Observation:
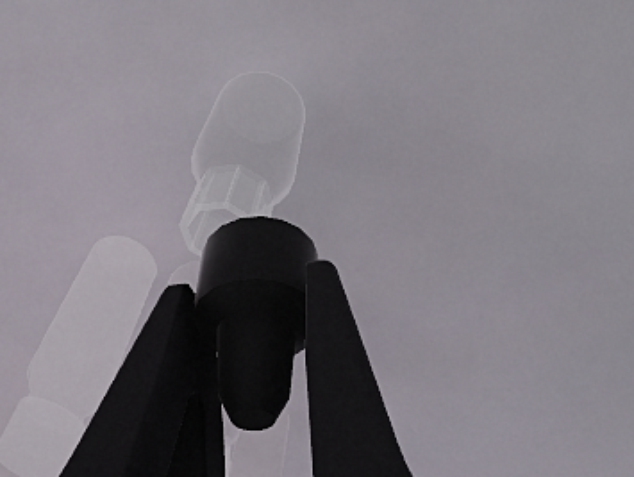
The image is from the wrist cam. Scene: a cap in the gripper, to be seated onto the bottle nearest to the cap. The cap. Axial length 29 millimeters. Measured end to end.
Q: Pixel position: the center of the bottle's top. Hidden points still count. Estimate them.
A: (220, 235)
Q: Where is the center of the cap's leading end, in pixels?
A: (260, 260)
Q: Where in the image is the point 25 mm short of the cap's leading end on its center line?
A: (251, 393)
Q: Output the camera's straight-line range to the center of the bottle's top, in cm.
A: 9.2 cm
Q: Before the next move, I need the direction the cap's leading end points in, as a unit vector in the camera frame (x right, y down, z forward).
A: [0.04, -0.53, 0.85]
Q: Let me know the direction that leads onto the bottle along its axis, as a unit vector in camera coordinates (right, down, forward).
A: [0.14, -0.51, 0.85]
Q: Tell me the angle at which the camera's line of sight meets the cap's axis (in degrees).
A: 44°
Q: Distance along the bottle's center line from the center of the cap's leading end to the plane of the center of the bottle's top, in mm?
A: 2.6 mm
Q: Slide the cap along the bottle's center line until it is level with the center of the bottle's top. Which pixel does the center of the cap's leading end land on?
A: (262, 249)
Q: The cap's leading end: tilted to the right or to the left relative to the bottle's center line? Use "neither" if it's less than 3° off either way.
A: Left
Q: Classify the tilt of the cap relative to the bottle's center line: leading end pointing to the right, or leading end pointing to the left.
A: Left
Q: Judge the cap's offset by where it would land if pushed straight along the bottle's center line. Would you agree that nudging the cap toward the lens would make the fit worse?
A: No
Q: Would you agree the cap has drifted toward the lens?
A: No
